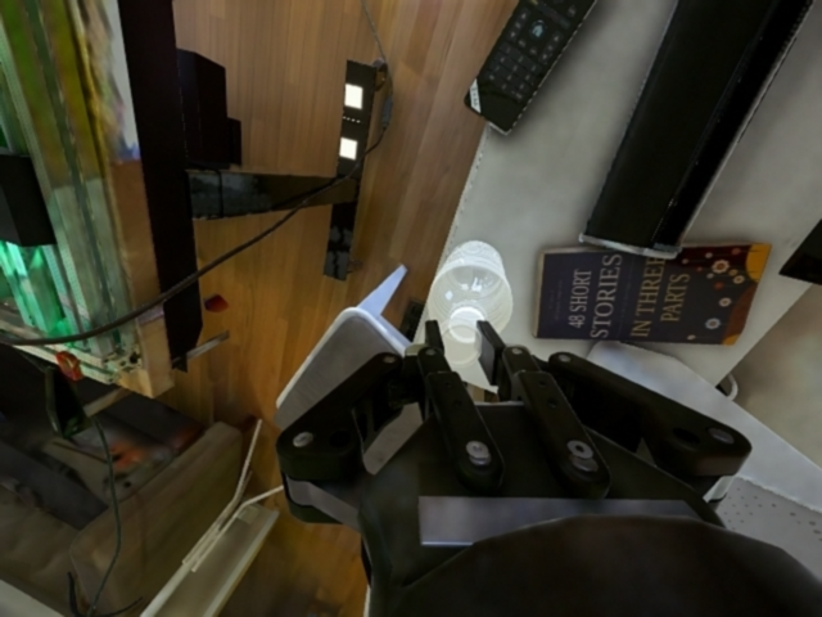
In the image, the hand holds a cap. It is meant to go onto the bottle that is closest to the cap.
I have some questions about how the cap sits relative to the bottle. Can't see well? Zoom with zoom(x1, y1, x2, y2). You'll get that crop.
zoom(390, 280, 520, 410)
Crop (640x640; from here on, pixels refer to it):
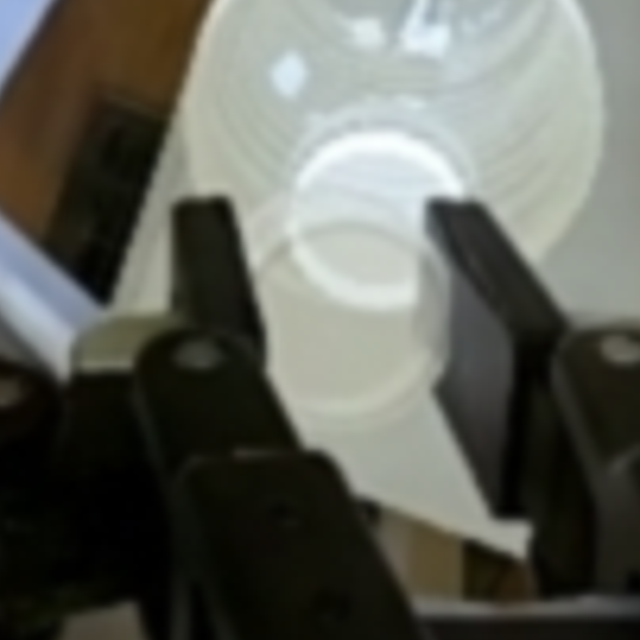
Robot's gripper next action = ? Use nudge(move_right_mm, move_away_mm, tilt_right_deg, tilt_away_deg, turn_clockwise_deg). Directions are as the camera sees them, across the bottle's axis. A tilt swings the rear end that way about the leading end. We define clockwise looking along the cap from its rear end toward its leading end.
nudge(4.8, -6.0, -14, 12, 0)
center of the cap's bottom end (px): (325, 295)
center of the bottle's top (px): (375, 231)
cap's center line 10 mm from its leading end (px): (341, 320)
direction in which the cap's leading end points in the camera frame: [-0.02, -0.18, 0.98]
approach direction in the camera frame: [0.23, -0.35, 0.91]
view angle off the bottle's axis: 24°
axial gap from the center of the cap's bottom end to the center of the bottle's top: 7.9 mm
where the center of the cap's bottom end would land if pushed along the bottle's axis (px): (330, 267)
